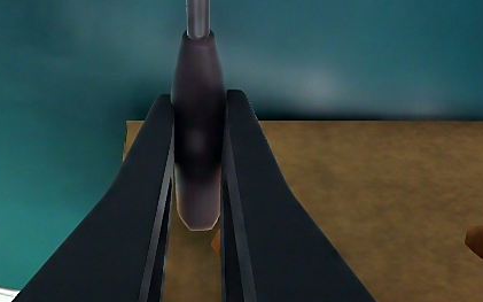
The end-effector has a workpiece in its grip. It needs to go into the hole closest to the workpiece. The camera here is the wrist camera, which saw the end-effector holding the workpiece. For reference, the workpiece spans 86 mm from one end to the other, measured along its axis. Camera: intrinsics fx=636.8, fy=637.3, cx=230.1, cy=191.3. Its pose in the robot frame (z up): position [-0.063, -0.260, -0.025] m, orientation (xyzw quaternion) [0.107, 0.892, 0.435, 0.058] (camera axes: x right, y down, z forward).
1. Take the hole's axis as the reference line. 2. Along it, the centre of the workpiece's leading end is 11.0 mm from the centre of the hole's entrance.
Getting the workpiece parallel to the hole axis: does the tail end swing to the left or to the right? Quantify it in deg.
0 degrees
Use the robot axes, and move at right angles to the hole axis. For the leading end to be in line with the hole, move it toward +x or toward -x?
-x
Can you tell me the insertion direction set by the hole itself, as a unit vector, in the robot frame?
[0.27, 0.96, 0.00]
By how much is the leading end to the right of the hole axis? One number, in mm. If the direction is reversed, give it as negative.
-8.1
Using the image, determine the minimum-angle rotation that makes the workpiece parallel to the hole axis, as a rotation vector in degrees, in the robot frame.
[0, 0, 1]
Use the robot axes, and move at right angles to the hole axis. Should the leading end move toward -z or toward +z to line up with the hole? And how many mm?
-z, 0.5 mm
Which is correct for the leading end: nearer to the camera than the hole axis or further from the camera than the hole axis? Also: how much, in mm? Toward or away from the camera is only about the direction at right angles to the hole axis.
Nearer, 0.5 mm
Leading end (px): (199, 218)
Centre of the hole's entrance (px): (233, 243)
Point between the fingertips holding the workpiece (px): (199, 112)
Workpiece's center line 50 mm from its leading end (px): (198, 47)
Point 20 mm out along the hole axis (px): (235, 193)
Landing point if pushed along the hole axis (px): (200, 244)
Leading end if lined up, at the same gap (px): (234, 217)
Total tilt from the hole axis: 1 degree
